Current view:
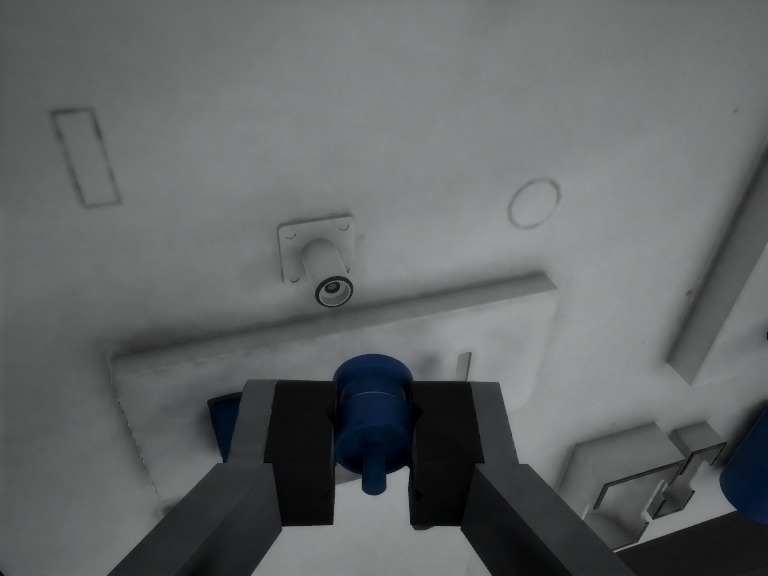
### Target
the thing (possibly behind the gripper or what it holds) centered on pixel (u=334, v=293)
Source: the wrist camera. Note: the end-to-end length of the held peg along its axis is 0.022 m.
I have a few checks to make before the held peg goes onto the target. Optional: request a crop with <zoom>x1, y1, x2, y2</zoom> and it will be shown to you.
<zoom>220, 220, 540, 540</zoom>
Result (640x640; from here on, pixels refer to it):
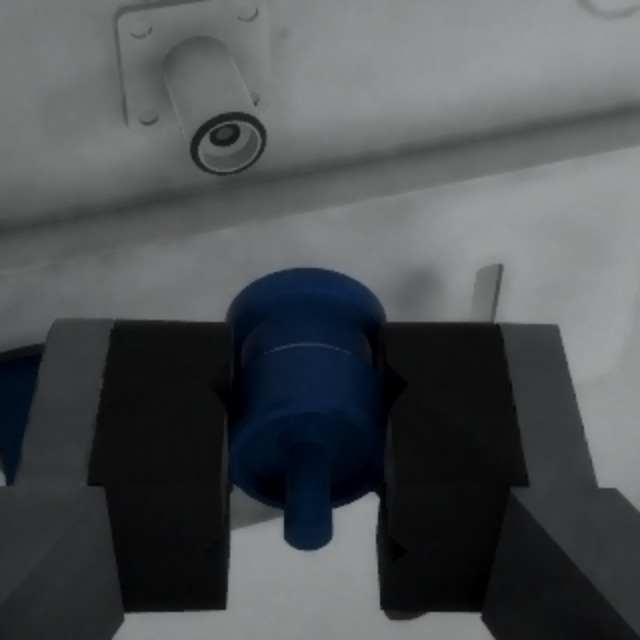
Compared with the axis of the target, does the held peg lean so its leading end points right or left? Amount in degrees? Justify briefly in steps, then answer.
Leading end at [305, 325]
20 mm back along its center line: [307, 511]
If it were straight, that would be at [382, 513]
The difference has a component of 68.8 px left
At about 13.22 px/mm, that's 68.8 / 13.22 = 5.2 mm
Its back end leans asin(5.2 / 20) = 15° that way, so its leading end points right
Answer: Right, 15°
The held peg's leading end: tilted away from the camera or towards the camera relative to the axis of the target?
Away
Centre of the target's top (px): [229, 147]
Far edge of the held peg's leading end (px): [324, 380]
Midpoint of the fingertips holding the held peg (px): [305, 356]
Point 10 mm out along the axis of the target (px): [254, 207]
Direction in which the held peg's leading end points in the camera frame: [-0.02, -0.57, 0.82]
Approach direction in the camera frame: [-0.31, -0.60, 0.74]
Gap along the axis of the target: 26.3 mm
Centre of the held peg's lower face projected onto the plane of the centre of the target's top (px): [233, 147]
